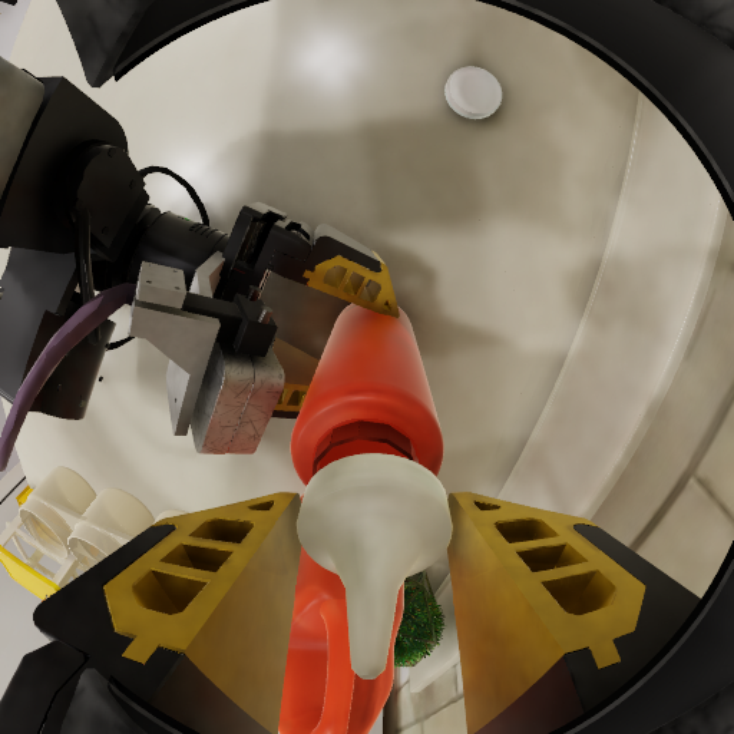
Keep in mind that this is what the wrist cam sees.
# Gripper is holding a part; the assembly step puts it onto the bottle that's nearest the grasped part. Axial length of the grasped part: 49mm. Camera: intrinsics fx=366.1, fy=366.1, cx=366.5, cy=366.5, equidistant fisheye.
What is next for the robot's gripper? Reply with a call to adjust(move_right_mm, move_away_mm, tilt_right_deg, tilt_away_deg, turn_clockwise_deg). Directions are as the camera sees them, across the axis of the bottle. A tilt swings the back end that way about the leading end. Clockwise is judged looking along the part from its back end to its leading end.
adjust(-3.2, 2.6, 1, 1, 0)

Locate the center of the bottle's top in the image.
(365, 481)

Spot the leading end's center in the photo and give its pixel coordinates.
(375, 507)

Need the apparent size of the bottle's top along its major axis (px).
108

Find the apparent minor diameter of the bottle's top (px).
81

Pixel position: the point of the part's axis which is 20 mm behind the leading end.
(372, 564)

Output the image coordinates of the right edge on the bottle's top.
(419, 481)

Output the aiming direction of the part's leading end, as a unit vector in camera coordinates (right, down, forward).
[0.04, -0.38, 0.92]

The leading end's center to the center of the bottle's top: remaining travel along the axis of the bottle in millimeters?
14.6 mm

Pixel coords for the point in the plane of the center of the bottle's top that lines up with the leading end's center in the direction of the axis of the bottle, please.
(375, 475)

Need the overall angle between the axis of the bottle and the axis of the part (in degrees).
1
